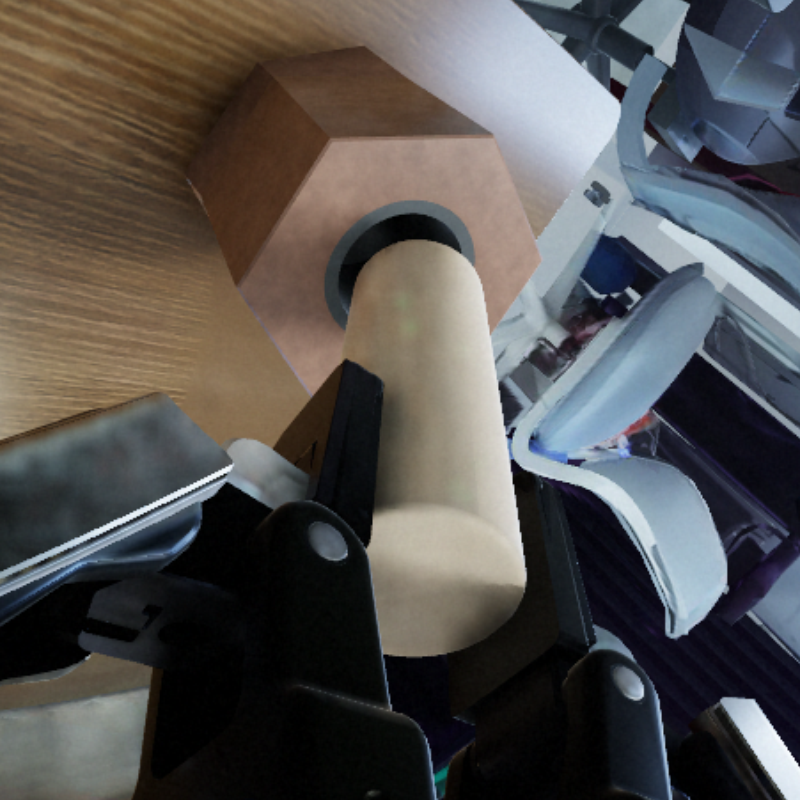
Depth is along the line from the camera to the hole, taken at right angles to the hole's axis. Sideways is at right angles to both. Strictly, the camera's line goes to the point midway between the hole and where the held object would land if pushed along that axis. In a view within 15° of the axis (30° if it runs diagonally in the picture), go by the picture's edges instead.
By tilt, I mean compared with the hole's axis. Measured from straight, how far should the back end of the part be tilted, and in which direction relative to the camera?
17.5°, away from the camera
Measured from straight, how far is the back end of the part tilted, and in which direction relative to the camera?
17.5°, toward the camera
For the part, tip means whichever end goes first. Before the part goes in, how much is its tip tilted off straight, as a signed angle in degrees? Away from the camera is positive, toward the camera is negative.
+17.5°
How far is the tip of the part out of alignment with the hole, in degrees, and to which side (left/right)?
15.7 degrees, right
